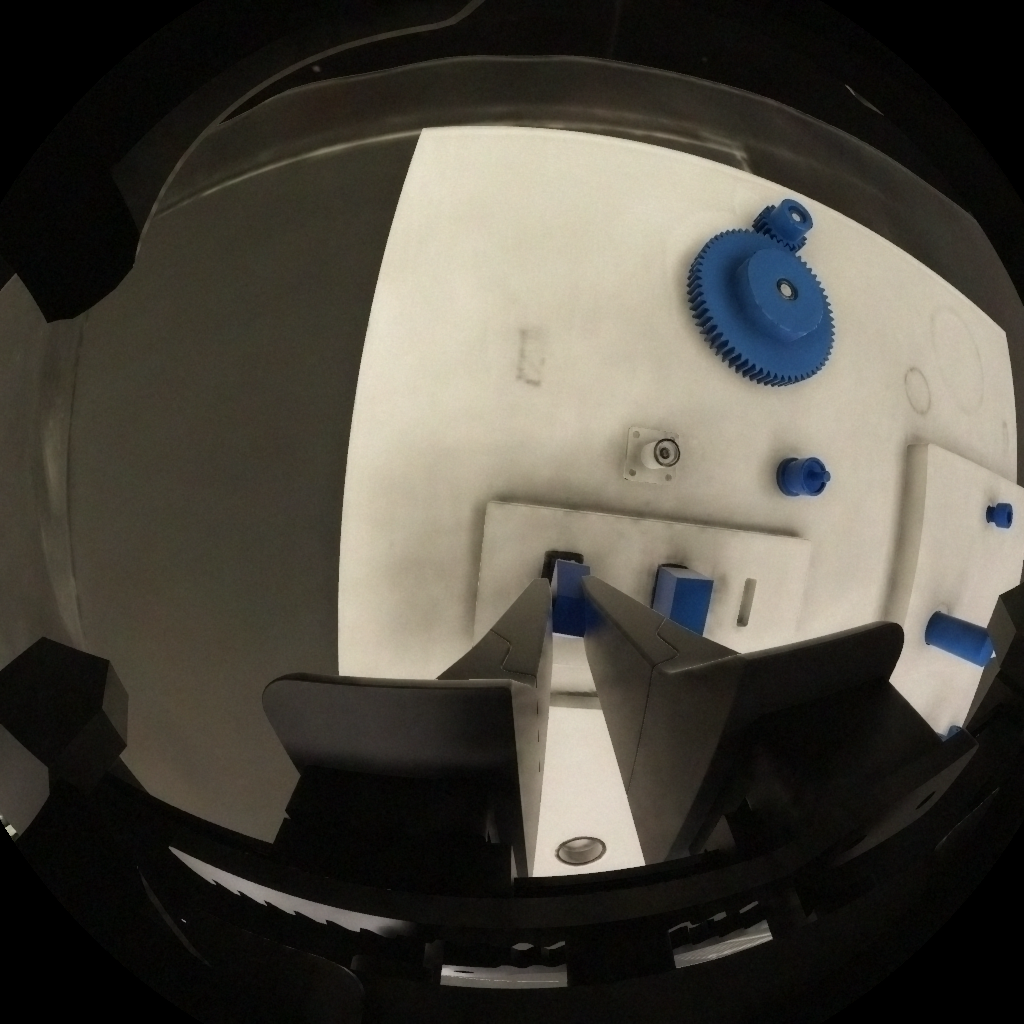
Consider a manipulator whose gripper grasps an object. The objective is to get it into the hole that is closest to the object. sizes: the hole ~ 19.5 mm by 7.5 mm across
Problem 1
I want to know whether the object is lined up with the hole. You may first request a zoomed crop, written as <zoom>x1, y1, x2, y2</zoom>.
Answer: <zoom>490, 520, 620, 650</zoom>
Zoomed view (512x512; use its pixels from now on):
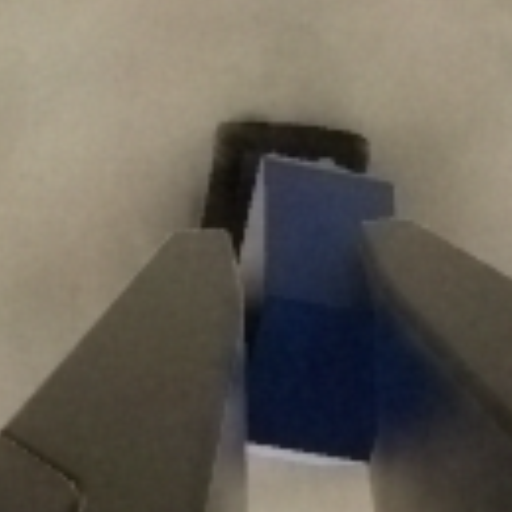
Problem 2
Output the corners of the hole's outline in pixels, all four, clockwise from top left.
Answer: (242, 148), (338, 159), (303, 397), (210, 387)
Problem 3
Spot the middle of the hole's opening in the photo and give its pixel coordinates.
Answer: (274, 275)
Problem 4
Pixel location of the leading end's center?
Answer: (282, 275)
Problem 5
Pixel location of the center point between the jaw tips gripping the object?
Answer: (276, 297)
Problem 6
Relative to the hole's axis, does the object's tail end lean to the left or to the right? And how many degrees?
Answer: 0°
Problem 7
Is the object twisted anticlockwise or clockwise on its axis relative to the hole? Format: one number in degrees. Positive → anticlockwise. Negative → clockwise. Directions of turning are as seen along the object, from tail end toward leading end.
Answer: -5
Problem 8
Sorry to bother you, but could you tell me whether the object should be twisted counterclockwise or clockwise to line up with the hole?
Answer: Counterclockwise
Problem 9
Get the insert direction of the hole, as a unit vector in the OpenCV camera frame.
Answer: [0.04, -0.06, 1.00]
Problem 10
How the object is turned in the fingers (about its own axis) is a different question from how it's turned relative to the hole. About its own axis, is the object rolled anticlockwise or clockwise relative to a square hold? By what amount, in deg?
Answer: 14° clockwise
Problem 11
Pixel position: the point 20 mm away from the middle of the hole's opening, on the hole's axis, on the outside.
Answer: (297, 351)
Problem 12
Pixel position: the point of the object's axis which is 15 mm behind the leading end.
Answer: (300, 329)
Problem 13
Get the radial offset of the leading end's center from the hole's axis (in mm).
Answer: 1
